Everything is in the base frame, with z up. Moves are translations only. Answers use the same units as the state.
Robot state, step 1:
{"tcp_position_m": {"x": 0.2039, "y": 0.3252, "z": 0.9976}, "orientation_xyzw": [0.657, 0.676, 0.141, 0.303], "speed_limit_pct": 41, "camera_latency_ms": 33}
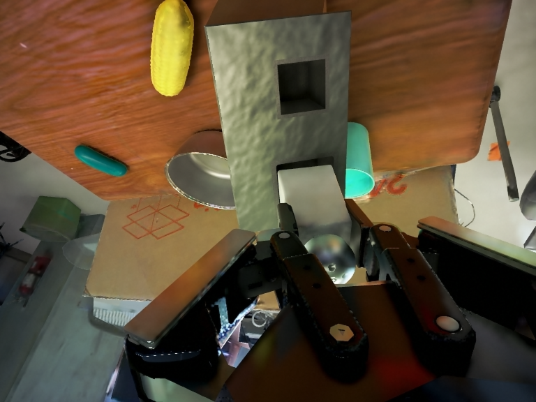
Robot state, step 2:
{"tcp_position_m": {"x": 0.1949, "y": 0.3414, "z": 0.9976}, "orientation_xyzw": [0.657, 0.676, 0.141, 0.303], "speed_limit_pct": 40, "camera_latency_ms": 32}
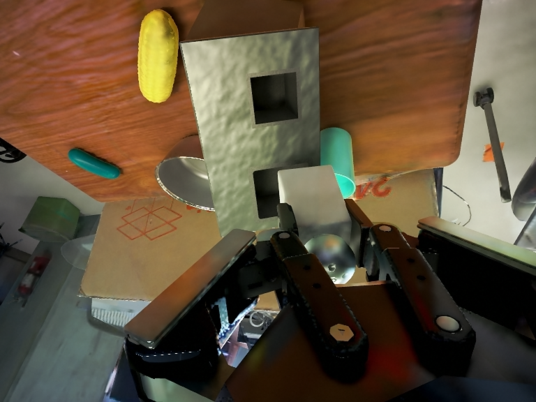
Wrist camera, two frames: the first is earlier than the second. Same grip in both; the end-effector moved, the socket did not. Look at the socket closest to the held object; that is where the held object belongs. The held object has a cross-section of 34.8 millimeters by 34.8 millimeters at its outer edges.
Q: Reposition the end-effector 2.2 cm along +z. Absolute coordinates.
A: {"x": 0.1949, "y": 0.3414, "z": 1.0196}

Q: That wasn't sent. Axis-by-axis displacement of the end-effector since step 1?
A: {"x": -0.0090, "y": 0.0162, "z": 0.0000}
